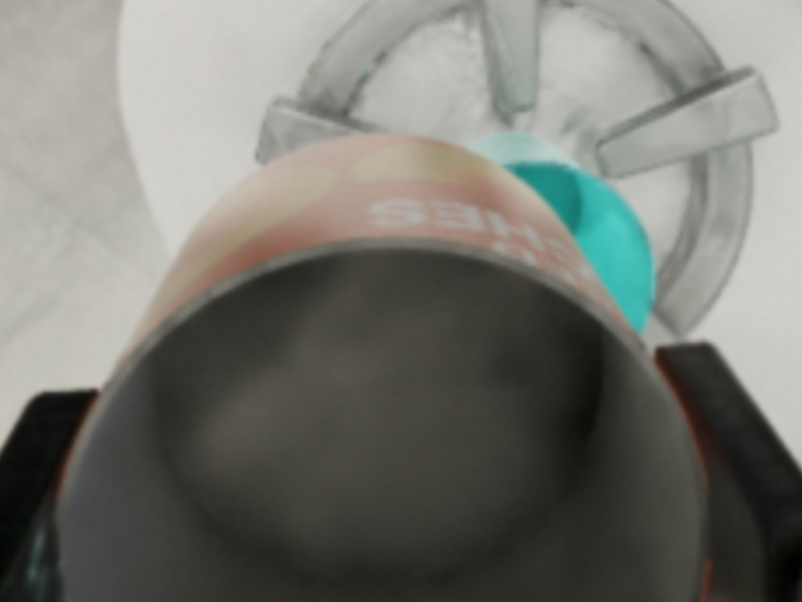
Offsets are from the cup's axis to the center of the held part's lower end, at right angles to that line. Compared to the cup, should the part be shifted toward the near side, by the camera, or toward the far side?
Toward the far side, 10.1 mm.

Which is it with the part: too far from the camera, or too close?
Too close to the camera, 10.1 mm.

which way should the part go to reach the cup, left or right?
right

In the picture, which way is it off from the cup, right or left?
left

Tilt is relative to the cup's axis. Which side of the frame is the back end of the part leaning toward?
Right
